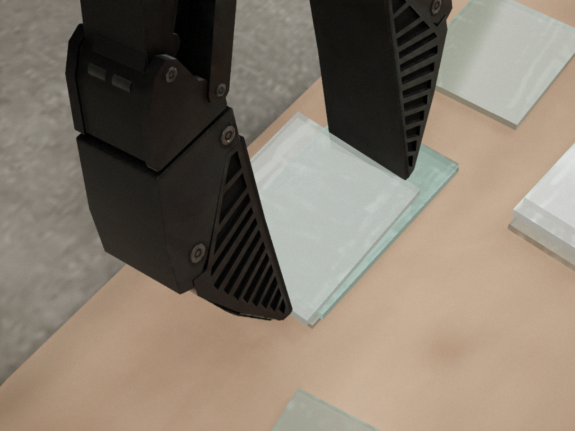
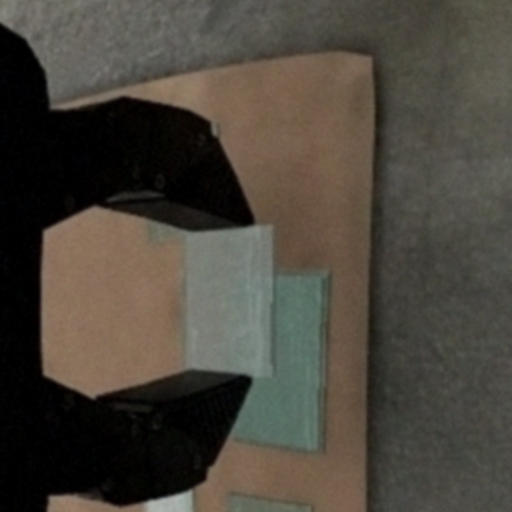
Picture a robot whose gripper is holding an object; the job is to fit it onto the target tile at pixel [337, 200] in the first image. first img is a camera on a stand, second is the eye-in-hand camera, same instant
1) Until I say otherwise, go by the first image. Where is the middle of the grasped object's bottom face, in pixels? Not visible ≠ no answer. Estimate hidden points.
[301, 215]

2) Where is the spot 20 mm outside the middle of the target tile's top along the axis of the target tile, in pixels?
[339, 161]

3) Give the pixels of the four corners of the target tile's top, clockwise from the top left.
[208, 237], [349, 101], [460, 165], [323, 316]

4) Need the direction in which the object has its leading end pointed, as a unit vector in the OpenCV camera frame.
[-0.05, 0.55, 0.84]

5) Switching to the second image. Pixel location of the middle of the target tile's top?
[270, 361]

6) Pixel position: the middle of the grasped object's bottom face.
[228, 300]

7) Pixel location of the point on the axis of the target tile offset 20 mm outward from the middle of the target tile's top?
[245, 367]

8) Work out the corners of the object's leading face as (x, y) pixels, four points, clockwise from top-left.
[187, 232], [277, 225], [276, 376], [186, 368]

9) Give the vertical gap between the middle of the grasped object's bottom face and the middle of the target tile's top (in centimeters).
2.46 cm

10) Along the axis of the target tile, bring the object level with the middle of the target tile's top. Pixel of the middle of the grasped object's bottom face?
[260, 300]

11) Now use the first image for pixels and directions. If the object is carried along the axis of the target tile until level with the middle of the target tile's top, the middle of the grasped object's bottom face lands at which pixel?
[302, 262]

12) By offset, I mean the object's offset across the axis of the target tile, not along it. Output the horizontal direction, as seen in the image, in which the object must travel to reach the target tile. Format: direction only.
right

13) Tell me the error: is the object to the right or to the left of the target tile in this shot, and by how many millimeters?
To the left, 10.7 millimeters

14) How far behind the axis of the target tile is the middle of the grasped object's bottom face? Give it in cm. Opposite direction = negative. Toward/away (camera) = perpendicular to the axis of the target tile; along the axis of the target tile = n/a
-2.36

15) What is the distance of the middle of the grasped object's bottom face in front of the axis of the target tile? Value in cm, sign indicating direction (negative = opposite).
2.36

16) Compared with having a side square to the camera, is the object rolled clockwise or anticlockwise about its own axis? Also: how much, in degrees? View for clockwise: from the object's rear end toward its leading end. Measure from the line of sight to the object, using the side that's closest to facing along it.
clockwise, 31.9°

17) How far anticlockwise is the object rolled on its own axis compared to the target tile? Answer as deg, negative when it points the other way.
1.9

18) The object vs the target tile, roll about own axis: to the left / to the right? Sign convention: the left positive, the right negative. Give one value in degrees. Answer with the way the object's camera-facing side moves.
-1.9

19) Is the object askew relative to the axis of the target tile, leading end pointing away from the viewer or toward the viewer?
away
